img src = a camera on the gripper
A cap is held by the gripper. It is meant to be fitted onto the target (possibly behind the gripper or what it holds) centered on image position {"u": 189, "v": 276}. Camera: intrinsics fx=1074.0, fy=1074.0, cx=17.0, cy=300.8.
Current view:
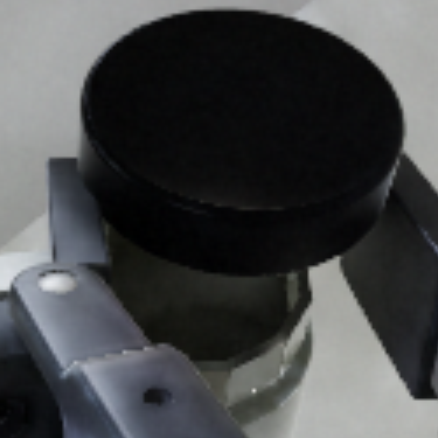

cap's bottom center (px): (230, 163)
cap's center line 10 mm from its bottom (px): (240, 111)
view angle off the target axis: 42°
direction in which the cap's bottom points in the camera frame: [0.02, 0.64, 0.77]
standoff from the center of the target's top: 21 mm
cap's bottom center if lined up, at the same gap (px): (196, 180)
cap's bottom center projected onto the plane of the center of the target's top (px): (219, 260)
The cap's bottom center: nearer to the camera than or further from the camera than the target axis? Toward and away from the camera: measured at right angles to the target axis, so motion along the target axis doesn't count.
further
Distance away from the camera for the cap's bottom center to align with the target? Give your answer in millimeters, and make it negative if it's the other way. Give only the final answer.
-4
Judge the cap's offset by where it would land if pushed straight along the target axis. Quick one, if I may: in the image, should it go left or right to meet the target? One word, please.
left
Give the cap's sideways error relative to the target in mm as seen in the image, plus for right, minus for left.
+5 mm
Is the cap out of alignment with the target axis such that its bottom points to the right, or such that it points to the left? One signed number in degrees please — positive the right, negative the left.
-3
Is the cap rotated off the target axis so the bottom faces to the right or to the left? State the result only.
left
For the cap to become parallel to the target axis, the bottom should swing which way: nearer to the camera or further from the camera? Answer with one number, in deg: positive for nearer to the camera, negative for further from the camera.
0
